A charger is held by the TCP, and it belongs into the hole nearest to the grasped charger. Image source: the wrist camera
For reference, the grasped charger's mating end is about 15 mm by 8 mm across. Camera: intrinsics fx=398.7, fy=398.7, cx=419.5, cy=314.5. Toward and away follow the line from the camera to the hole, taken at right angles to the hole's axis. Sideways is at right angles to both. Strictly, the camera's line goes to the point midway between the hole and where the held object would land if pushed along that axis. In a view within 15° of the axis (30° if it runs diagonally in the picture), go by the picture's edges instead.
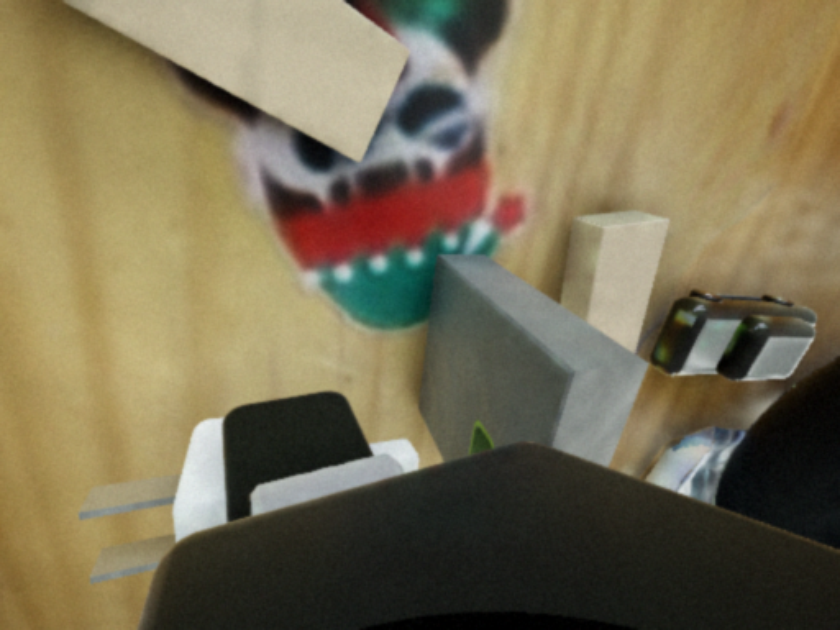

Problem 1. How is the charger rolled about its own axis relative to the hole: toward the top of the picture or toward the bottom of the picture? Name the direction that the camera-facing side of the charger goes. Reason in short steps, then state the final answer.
Across its leading end, its midline runs from (410, 502) to (415, 444)
Matched to the hole, that would run from (408, 498) to (417, 448)
So it's rolled about 9° toward the top of the picture
Final answer: Up
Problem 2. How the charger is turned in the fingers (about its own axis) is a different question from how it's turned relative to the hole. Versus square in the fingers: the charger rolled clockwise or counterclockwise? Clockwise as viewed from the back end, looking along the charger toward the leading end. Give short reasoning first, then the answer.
Across its leading end, its midline runs from (410, 502) to (415, 444)
Square in the fingers, that would run from (408, 498) to (417, 448)
So it's rolled about 10° counterclockwise
Final answer: Counterclockwise
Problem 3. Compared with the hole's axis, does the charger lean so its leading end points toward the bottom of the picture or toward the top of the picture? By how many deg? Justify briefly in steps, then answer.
Leading end at (412, 474)
50 mm back along its center line: (141, 525)
If it were straight, that would be at (147, 520)
The difference has a component of 3.8 px toward the bottom of the picture
At about 6.32 px/mm, that's 3.8 / 6.32 = 0.6 mm
Its back end leans asin(0.6 / 50) = 1° that way, so its leading end points toward the top of the picture
Final answer: Up, 1°
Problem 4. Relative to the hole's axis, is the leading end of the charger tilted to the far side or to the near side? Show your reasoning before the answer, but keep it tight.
If it were straight, the charger would be seen about 75° from end-on
It's seen about 71° from end-on
Its back end leans 75 - 71 = 4° to the near side, so its leading end points to the far side
Final answer: Far side
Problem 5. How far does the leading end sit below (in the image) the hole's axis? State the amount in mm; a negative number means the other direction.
0.4
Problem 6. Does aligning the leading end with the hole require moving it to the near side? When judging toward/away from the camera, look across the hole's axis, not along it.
No
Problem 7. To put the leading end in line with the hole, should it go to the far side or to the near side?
Far side
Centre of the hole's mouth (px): (479, 460)
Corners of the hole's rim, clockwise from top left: (476, 421), (493, 448), (482, 500), (466, 471)
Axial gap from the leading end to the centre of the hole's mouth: 17.3 mm
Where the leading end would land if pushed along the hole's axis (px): (483, 462)
